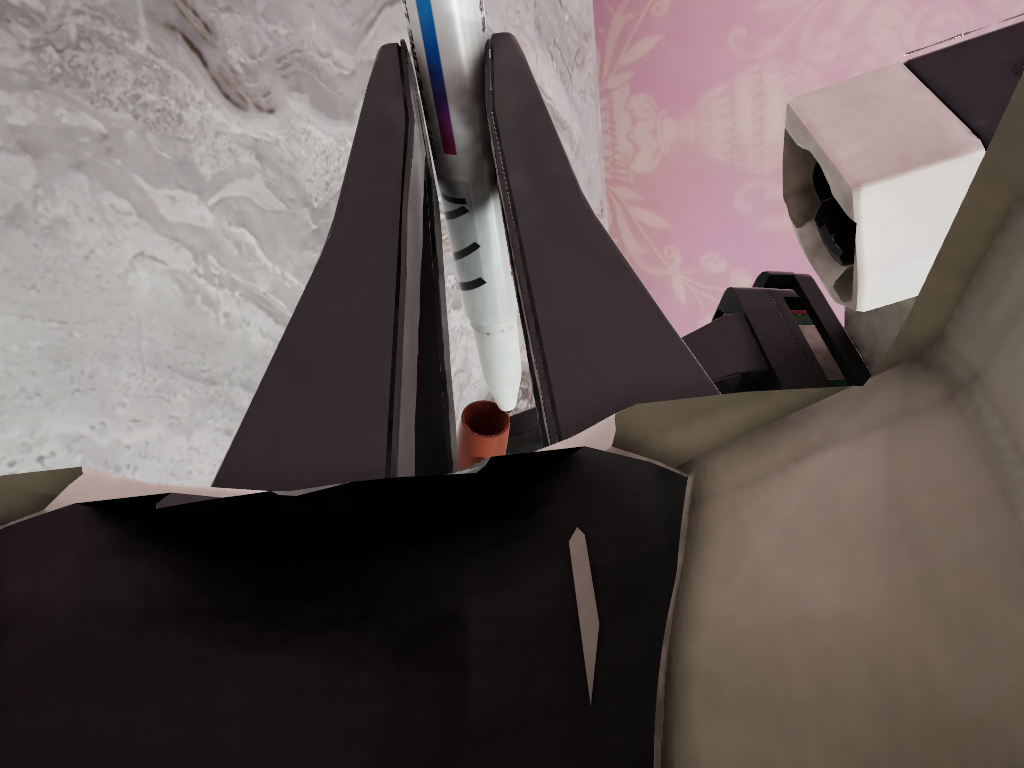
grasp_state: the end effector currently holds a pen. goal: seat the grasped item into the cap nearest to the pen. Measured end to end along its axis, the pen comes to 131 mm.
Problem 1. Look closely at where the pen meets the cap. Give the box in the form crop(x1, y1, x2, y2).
crop(380, 310, 590, 520)
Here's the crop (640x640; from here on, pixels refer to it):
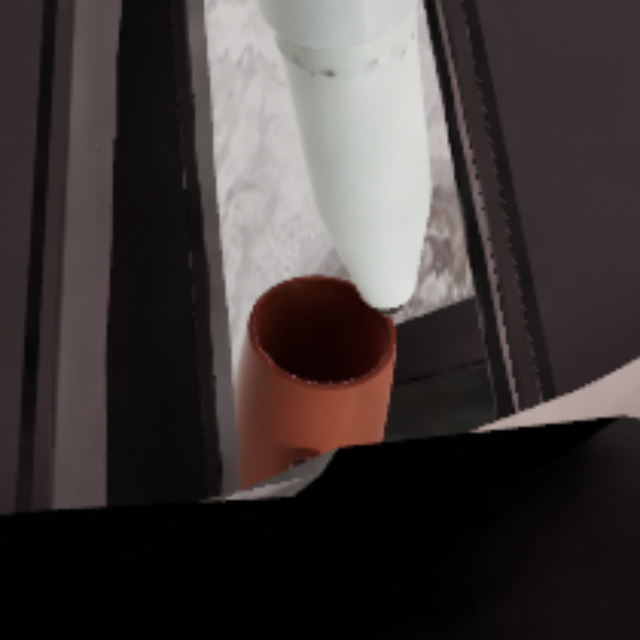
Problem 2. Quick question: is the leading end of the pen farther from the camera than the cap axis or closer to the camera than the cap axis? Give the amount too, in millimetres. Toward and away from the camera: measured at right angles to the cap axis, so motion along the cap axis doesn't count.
closer, 1.2 mm
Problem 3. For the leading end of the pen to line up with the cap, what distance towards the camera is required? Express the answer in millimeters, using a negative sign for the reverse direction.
-1.2
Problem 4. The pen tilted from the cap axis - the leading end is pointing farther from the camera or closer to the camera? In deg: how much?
farther, 6°
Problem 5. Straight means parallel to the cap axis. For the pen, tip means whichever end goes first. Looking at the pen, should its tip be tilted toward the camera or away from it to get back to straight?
toward
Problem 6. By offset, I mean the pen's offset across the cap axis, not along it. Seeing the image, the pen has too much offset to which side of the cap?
The right
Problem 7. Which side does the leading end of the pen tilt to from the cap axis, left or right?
right
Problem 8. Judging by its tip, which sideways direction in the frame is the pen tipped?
Right
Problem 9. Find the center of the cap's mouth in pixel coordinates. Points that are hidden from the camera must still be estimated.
(322, 330)
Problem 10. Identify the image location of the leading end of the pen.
(391, 310)
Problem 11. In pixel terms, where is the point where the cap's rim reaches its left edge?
(257, 317)
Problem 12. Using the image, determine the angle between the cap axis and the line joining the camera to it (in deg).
41°
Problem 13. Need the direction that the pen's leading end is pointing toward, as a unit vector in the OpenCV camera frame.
[0.09, 0.63, 0.77]
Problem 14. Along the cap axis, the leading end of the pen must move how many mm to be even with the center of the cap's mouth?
4.9 mm
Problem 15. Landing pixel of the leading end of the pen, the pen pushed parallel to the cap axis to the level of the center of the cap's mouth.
(381, 355)
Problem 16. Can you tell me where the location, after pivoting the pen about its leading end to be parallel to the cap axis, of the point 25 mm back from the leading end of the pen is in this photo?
(447, 48)
